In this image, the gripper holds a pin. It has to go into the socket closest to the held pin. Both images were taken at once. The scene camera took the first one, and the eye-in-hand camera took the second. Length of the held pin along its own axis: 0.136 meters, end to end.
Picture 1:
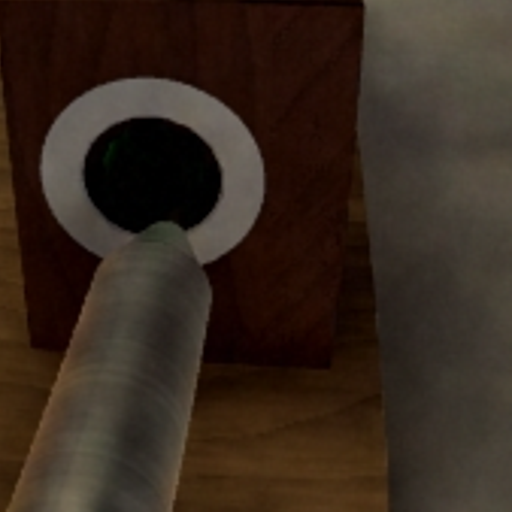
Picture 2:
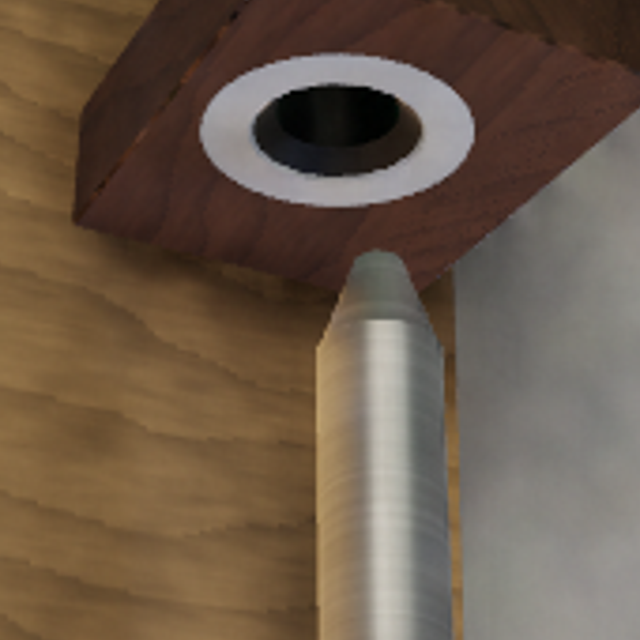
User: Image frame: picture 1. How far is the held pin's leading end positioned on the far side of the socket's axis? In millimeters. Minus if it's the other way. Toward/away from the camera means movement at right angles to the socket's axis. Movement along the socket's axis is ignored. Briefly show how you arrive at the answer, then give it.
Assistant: Picture 1: leading end at (165, 239), socket at (151, 179)
Picture 2: leading end at (377, 261), socket at (337, 132)
Let g be the gap along the axis, d the offset away from picture 1's camera, and s the offset to the right in picture 1
s ≈ 2.3 mm
In picture 1 it looks 4.5 mm out along the axis: 0.54 g + 0.84 d - 0.02 s = 4.5
In picture 2 it looks 9.6 mm out along the axis: 0.84 g + 0.43 d + 0.34 s = 9.6
Solving: g = 11.5 mm, d = -2.0 mm
So: -2.0

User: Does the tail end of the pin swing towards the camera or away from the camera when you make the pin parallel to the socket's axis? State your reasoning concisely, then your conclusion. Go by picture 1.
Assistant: Leading end at (165, 239)
20 mm back along its center line: (123, 397)
If it were straight, that would be at (131, 412)
The difference has a component of 12.3 px towards the camera
At about 10.58 px/mm, that's 12.3 / 10.58 = 1.2 mm
Its tail end leans asin(1.2 / 20) = 3° that way, so its leading end points away from the camera
So: Away

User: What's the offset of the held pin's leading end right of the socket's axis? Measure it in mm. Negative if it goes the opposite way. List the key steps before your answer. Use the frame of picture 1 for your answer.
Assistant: Leading end at (165, 239), socket at (151, 179)
Gap along the axis ≈ 11.5 mm
Pushed straight in, it lands at (179, 167)
Its miss has a component of 25.2 px right
Scale that way ≈ 10.81 px/mm
Offset = 25.2 / 10.81 = 2.3 mm
So: 2.3

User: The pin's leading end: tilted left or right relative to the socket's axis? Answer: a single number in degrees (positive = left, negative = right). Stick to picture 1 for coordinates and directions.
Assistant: -2
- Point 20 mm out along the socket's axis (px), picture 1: (119, 316)
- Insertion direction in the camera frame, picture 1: [0.20, -0.48, 0.85]
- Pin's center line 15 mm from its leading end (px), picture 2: (381, 441)
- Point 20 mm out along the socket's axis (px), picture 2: (337, 365)
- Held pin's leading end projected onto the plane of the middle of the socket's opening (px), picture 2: (376, 132)
